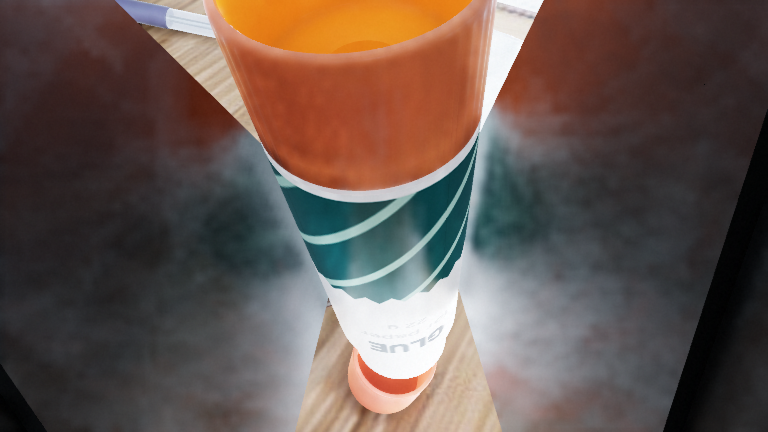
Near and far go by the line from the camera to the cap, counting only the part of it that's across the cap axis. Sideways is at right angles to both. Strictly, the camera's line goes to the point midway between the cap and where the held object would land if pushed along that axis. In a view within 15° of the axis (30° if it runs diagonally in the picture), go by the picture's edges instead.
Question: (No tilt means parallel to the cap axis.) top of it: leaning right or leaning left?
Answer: left

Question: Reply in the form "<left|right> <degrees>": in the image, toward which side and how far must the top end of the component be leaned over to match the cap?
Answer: right 11

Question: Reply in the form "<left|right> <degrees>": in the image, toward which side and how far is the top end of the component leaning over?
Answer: left 11

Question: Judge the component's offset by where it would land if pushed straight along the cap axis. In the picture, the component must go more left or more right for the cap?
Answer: More right

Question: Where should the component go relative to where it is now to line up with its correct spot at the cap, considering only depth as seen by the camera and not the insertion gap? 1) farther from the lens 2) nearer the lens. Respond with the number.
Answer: 1

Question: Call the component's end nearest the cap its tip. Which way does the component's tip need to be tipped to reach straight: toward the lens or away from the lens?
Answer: Toward the lens, by 6°.
